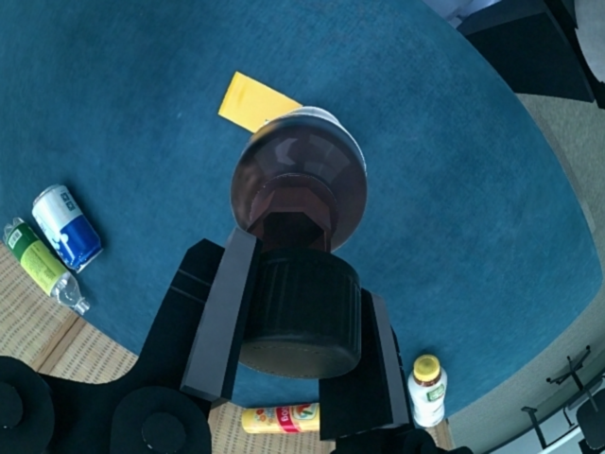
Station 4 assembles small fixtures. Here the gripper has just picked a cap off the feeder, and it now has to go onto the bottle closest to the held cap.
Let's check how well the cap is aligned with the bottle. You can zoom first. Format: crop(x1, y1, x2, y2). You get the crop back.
crop(170, 120, 450, 400)
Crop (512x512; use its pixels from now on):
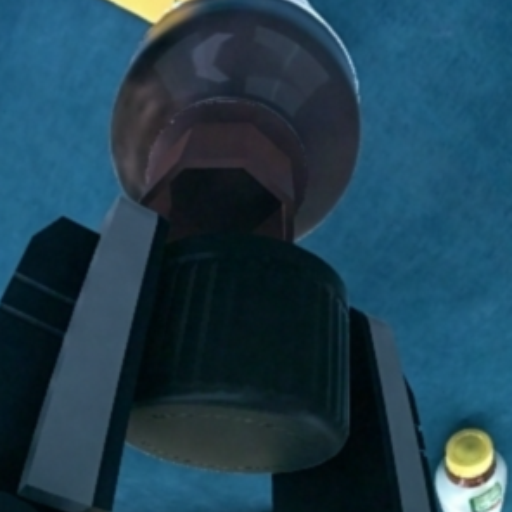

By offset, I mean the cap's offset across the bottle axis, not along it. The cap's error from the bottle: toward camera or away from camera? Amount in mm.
Away from camera, 4 mm.

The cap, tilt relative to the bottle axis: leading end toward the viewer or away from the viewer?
Toward

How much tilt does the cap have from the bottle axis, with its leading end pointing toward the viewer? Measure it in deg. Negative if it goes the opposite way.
18.0
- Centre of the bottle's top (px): (216, 230)
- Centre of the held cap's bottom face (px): (238, 306)
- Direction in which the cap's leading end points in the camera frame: [0.10, -0.70, 0.71]
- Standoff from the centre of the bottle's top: 1.2 cm
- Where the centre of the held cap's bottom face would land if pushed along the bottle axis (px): (243, 256)
